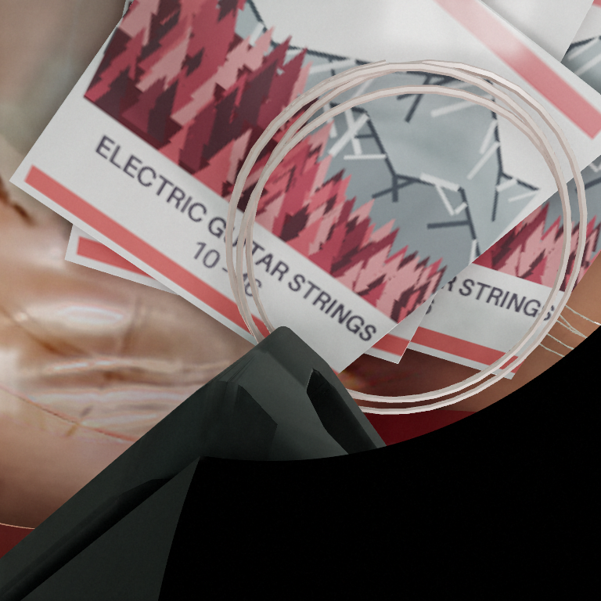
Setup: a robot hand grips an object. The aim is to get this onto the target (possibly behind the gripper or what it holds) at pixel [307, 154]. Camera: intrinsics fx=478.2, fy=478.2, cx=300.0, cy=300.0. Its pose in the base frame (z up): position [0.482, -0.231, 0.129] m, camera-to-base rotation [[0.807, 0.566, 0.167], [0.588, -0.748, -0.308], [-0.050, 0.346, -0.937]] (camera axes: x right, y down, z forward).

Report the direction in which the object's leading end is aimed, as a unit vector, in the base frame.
[-0.02, -0.01, -1.00]
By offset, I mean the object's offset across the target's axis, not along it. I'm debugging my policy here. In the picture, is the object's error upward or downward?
Downward
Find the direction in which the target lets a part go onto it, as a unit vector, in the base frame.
[0.00, 0.00, -1.00]
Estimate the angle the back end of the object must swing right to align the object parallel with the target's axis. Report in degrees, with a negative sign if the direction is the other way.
-1
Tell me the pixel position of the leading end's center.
(401, 250)
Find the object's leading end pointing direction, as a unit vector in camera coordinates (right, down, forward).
[0.03, -0.35, 0.93]
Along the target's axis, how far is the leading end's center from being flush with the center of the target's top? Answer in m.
Can't tell exactly when looking along the axis: about 0.0230 to 0.0350 m. A look from the side would help.
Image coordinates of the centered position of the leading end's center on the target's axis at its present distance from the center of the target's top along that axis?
(302, 162)
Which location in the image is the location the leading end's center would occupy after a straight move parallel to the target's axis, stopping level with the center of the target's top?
(386, 224)
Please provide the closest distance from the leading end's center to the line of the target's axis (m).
0.0257 m
